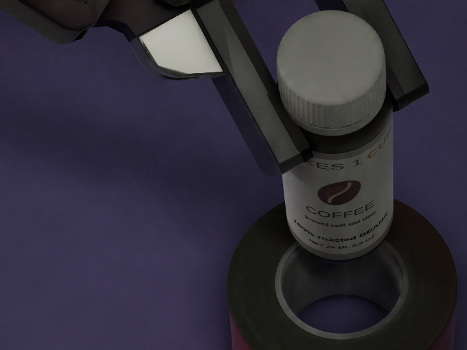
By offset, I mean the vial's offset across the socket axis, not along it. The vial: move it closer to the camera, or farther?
Closer
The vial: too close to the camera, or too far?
Too far
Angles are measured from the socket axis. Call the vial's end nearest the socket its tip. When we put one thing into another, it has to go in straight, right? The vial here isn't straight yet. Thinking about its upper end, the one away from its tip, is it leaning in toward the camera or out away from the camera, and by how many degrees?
In toward the camera, 11.1 degrees.
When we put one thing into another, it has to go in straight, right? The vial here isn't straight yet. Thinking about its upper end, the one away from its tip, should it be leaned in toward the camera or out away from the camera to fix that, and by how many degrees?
Out away from the camera, 11.1 degrees.
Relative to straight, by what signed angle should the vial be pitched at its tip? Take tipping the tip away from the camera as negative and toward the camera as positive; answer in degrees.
+11.1°
